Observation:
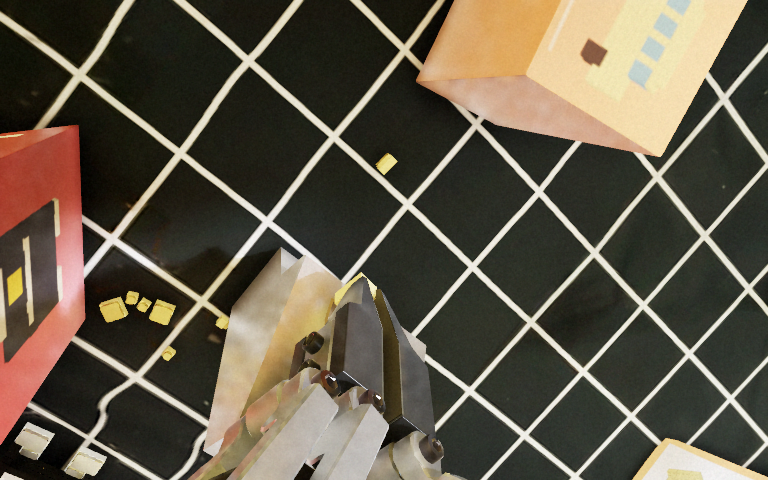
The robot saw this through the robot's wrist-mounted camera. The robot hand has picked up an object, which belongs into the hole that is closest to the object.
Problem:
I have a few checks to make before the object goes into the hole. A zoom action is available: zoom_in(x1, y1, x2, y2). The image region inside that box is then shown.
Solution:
zoom_in(290, 270, 390, 370)
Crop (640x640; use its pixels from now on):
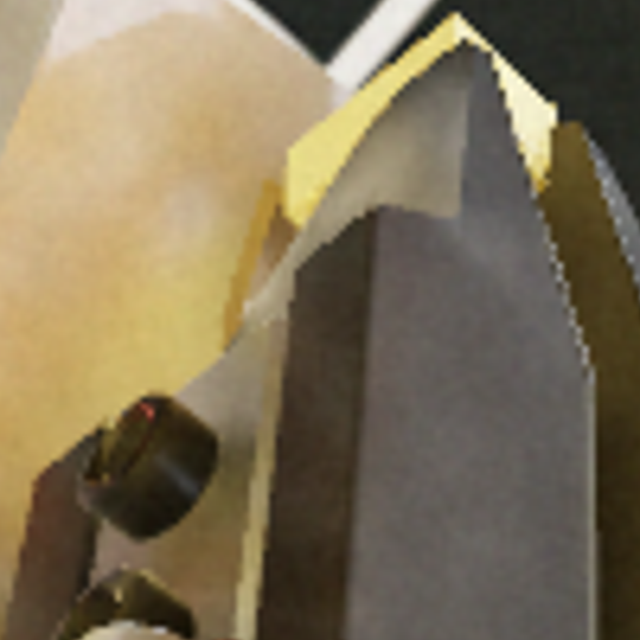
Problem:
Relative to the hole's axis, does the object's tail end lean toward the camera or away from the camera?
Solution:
Away
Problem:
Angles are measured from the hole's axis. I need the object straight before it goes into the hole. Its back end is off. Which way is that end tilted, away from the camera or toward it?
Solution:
Away from the camera.
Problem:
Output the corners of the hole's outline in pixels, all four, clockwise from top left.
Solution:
(277, 200), (420, 305), (382, 450), (232, 342)
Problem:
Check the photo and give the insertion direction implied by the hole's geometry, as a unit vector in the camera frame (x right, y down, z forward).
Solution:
[-0.66, 0.52, 0.54]
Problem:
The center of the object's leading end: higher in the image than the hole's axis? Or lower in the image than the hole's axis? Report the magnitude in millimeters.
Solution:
3 mm higher
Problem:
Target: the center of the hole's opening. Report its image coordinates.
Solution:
(329, 323)
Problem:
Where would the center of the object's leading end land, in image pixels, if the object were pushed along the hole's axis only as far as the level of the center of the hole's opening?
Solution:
(285, 274)
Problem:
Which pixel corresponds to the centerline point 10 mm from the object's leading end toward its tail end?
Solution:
(484, 120)
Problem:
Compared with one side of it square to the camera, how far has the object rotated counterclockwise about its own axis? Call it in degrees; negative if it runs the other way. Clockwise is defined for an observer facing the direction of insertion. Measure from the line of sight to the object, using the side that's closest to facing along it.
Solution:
+25
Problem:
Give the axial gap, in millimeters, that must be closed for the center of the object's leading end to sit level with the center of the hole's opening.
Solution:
4 mm
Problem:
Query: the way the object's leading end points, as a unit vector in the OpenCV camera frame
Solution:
[-0.75, 0.61, 0.24]
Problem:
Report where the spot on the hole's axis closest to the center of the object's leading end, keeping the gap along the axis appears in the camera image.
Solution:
(382, 285)
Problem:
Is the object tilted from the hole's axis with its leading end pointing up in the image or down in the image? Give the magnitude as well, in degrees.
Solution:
3° down
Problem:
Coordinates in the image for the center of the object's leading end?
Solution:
(338, 236)
